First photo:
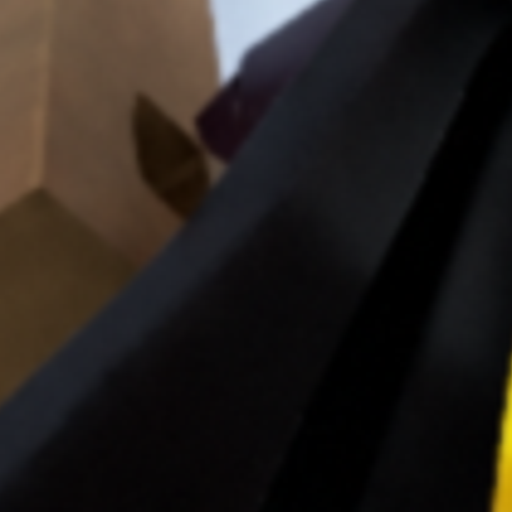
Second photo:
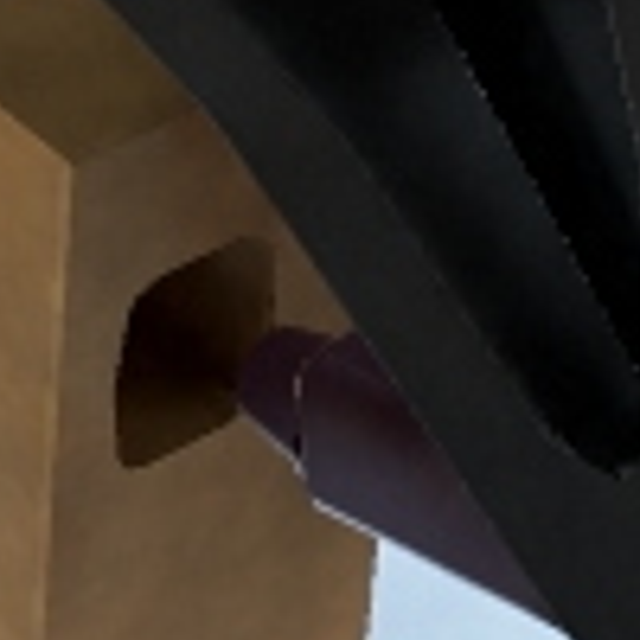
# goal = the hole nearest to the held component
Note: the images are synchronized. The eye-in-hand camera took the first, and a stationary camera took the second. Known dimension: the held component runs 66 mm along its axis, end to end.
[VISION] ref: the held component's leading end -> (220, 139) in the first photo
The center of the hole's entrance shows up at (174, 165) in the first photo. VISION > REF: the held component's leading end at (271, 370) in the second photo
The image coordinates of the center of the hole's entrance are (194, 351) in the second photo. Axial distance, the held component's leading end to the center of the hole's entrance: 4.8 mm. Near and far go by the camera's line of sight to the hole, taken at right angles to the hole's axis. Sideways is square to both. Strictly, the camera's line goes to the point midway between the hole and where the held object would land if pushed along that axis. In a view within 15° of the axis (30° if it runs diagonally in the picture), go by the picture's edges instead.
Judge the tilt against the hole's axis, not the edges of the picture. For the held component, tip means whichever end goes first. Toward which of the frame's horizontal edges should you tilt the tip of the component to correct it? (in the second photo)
Toward the top edge
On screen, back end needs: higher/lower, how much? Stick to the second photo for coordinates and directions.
Lower, 10.7°
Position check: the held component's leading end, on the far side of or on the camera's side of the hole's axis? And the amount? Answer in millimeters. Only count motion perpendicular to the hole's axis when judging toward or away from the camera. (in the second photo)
camera's side, 0.9 mm
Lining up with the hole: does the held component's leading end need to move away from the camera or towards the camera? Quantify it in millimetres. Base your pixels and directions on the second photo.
away, 0.9 mm
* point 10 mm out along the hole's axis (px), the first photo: (278, 97)
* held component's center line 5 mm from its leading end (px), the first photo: (268, 106)
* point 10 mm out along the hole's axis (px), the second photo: (324, 460)
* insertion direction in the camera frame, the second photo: [-0.62, -0.53, 0.58]
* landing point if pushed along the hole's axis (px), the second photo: (209, 319)
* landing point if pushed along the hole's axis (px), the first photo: (169, 172)
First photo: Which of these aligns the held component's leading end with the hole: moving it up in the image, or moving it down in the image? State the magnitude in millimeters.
up, 0.3 mm
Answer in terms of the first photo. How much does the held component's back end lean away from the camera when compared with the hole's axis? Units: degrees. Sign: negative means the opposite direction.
-11.1
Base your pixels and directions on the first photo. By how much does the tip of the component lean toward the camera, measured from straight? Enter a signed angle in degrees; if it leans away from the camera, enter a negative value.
-11.1°
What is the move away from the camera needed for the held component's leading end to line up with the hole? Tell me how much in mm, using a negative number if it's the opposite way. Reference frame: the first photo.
1.9
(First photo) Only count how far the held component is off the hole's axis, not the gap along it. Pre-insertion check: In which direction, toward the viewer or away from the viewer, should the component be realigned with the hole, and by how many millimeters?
Away from the viewer, 1.9 mm
